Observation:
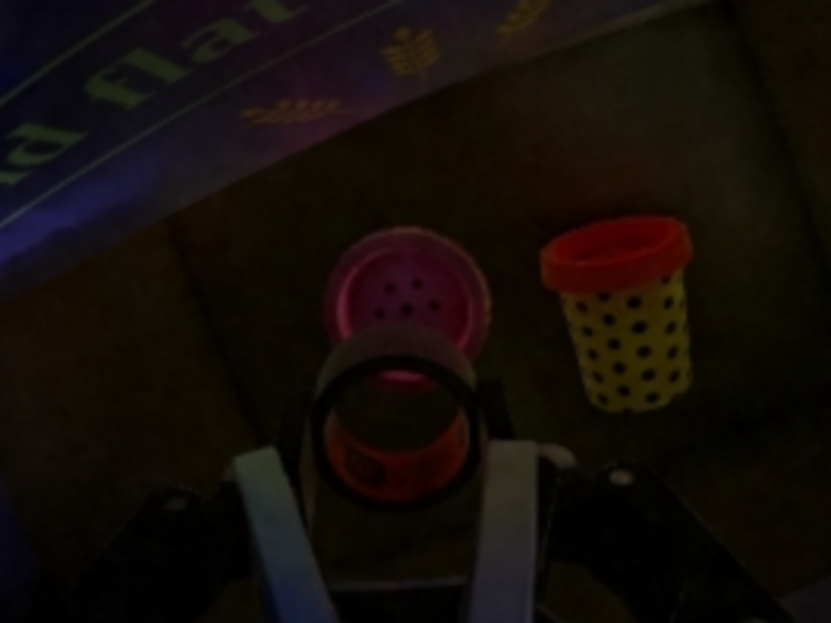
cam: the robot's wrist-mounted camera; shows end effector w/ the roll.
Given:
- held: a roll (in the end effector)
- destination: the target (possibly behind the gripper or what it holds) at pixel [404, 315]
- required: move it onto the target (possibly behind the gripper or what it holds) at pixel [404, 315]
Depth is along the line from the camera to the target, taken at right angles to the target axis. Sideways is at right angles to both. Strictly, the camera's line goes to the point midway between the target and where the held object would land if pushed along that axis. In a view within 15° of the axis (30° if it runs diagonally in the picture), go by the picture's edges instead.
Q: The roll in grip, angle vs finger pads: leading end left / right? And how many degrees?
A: right, 0.2 degrees

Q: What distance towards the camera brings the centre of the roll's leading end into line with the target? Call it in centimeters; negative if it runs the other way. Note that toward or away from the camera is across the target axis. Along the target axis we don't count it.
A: +1.90

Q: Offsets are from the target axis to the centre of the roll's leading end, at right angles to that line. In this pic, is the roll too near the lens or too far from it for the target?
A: Too far

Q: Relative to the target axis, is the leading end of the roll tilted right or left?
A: left

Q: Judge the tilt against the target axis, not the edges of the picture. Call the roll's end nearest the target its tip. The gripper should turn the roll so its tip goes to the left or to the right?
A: So the tip goes to the right.

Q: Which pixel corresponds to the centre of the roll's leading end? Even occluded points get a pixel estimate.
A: (397, 396)

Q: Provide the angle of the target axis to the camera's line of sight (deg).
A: 13.1 degrees

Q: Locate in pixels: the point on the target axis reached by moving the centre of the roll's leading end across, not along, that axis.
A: (397, 326)

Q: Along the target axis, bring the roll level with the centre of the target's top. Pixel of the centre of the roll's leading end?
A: (403, 381)

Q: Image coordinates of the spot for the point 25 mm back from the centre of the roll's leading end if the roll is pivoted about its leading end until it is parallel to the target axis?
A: (385, 426)

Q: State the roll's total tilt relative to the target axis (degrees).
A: 9.3 degrees
